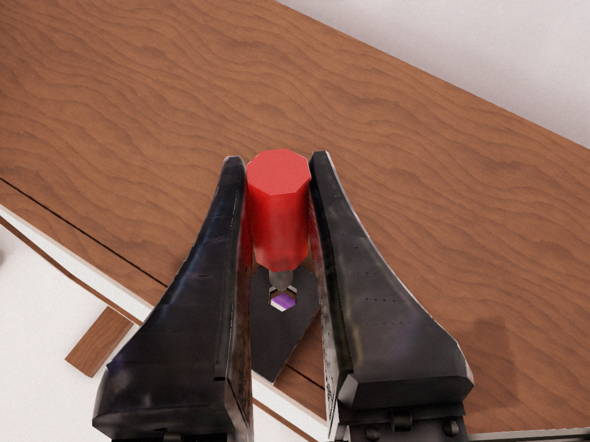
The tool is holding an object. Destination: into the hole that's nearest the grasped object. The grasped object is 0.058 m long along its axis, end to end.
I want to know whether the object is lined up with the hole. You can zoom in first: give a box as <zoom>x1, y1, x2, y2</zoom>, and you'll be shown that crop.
<zoom>220, 210, 340, 330</zoom>
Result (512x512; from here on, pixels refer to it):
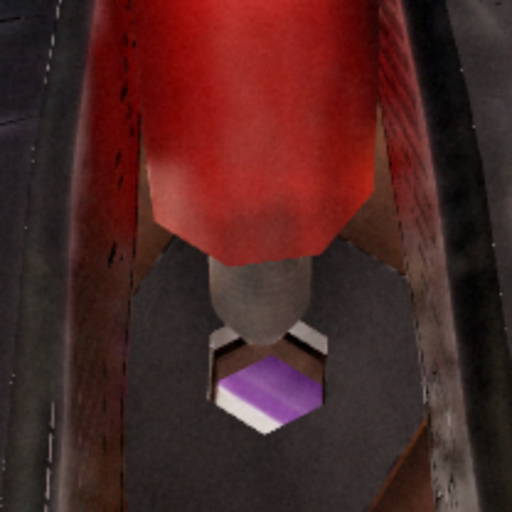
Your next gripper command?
Swing the object's rear end 13° toward the camera, pivoting on its leading end. Move the object 3 mm toward the camera. Then guide it straight in.
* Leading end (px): (261, 325)
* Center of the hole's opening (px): (268, 368)
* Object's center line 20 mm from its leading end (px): (258, 187)
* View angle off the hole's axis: 16°
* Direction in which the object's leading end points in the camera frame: [-0.01, 0.62, 0.79]
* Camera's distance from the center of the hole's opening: 17.5 cm
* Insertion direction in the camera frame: [-0.02, 0.42, 0.91]
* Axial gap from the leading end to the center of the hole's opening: 2 mm
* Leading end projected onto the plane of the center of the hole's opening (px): (261, 332)
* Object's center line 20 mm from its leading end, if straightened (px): (260, 243)
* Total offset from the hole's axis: 3 mm
